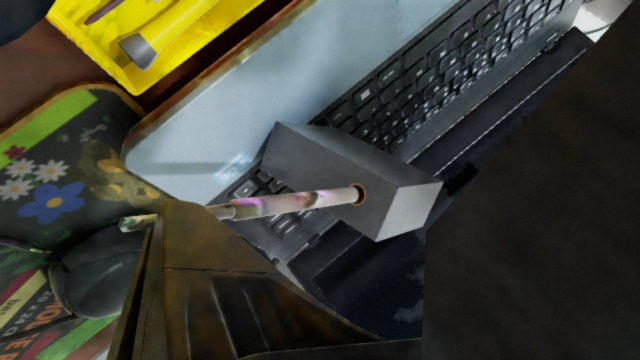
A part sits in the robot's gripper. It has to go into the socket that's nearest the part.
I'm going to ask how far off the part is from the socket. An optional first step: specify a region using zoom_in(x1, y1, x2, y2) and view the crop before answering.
zoom_in(310, 140, 410, 240)
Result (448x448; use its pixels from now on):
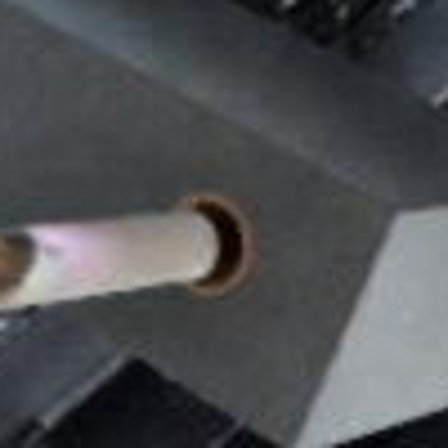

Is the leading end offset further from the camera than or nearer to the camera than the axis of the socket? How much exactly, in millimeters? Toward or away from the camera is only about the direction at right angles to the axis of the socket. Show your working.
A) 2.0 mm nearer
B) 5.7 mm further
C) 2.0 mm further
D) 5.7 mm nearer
Leading end at [193, 244], socket at [205, 244]
Gap along the axis ≈ 12.1 mm
Pushed straight in, it lands at [254, 236]
Its miss has a component of 49.6 px nearer to the camera
Scale that way ≈ 8.64 px/mm
Offset = 49.6 / 8.64 = 5.7 mm
=> D

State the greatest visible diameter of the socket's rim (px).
85 px

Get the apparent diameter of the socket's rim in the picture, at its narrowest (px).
74 px

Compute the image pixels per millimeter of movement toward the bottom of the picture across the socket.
9.8

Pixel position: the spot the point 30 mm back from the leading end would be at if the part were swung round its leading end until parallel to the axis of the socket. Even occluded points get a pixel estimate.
[11, 268]
